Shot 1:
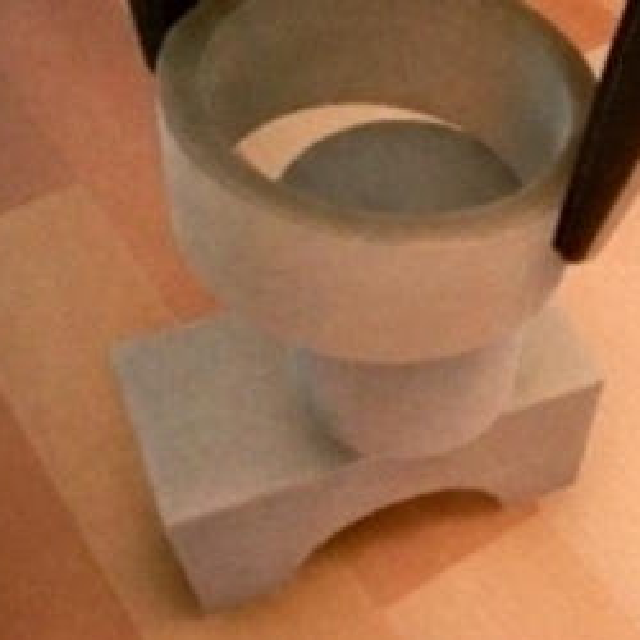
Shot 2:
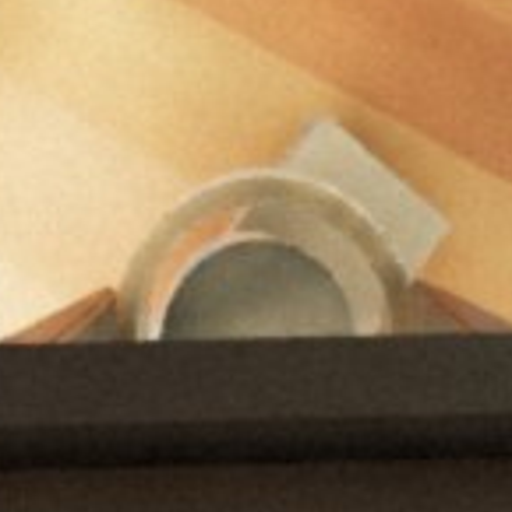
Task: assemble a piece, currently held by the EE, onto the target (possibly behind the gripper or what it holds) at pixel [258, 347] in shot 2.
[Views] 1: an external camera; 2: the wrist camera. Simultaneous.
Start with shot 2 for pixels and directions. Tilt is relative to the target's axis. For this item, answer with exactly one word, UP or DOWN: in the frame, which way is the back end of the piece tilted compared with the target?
DOWN
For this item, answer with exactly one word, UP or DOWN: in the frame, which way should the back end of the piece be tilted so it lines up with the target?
UP
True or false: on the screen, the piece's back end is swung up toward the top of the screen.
False
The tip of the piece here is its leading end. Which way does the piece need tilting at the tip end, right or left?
Left
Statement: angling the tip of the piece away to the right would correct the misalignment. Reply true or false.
false
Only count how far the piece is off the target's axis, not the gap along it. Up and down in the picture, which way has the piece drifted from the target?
Up
